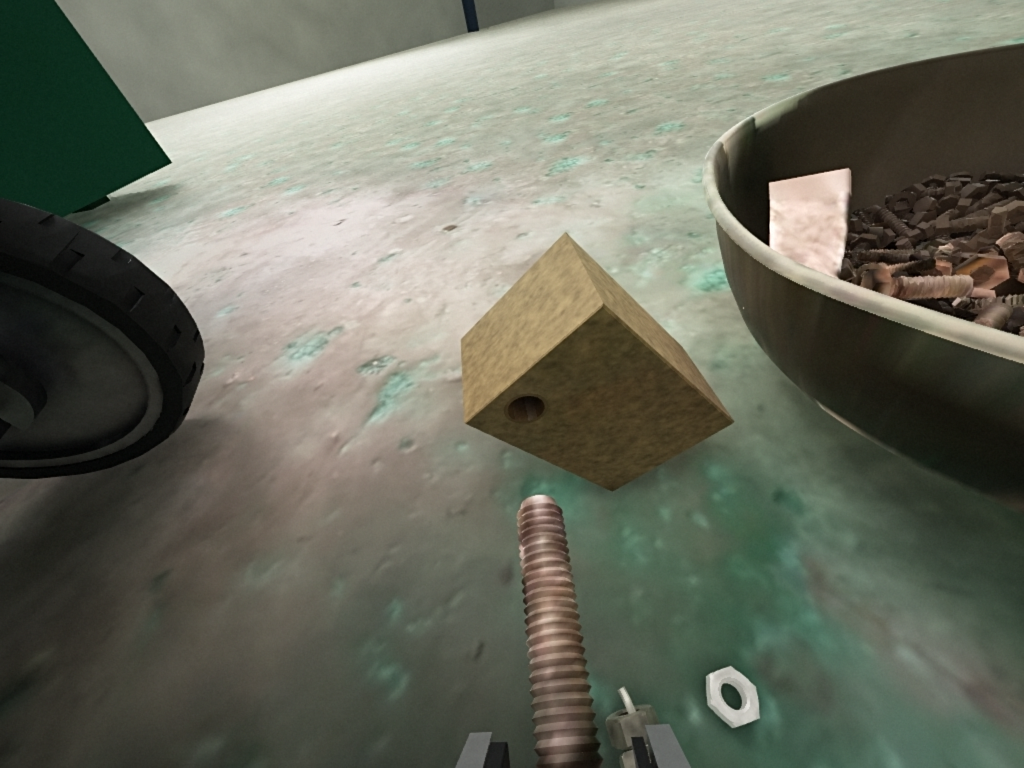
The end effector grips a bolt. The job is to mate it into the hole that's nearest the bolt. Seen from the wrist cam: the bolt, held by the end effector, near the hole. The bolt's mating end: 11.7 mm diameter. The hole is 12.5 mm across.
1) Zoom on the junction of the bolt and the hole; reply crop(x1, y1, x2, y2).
crop(360, 278, 850, 768)
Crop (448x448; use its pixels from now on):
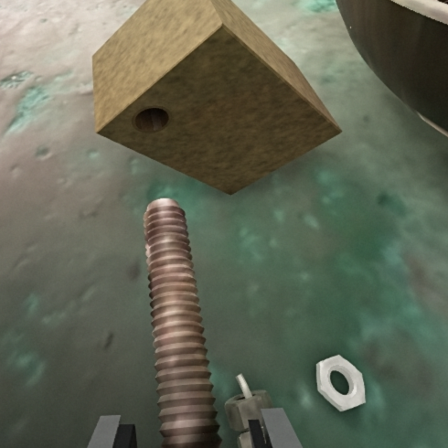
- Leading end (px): (163, 206)
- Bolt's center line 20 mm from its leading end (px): (172, 282)
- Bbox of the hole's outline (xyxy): [134, 107, 168, 131]
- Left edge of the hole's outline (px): (134, 123)
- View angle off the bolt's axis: 62°
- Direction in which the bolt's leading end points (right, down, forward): [-0.06, -0.70, 0.71]
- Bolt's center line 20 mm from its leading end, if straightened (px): (177, 282)
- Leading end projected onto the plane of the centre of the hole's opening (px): (145, 113)
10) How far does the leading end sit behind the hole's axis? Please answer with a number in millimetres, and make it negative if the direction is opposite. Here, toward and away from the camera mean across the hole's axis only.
-4
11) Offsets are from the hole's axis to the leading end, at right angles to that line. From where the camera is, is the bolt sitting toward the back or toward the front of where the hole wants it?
front
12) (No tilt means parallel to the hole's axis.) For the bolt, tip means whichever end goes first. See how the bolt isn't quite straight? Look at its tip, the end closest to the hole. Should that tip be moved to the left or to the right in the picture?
Left
